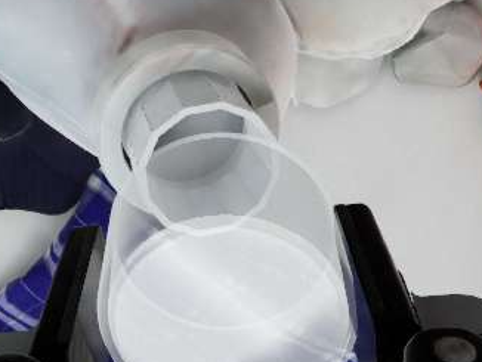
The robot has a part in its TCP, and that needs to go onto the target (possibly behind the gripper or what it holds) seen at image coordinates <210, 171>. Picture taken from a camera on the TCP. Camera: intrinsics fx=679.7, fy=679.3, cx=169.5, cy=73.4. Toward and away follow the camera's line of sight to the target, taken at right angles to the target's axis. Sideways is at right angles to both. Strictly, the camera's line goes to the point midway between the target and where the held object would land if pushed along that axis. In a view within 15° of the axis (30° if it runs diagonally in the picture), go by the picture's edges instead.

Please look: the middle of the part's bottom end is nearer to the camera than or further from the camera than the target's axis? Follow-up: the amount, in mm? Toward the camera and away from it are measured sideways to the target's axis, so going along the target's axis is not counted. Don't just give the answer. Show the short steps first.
Leading end at (222, 236), target at (210, 171)
Gap along the axis ≈ 46.9 mm
Pushed straight on, it lands at (177, 145)
Its miss has a component of 38.3 px nearer to the camera
Scale that way ≈ 3.33 px/mm
Offset = 38.3 / 3.33 = 11.5 mm
Answer: Nearer, 11.5 mm

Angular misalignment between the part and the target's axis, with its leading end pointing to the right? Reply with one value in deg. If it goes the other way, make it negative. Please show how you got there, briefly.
Leading end at (222, 236)
20 mm back along its center line: (225, 300)
If it were straight, that would be at (252, 296)
The difference has a component of 26.2 px to the left
At about 5.77 px/mm, that's 26.2 / 5.77 = 4.5 mm
Its rear end leans asin(4.5 / 20) = 13° that way, so its leading end points to the right
Answer: +13

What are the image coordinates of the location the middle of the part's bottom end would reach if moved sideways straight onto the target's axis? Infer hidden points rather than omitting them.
(264, 267)
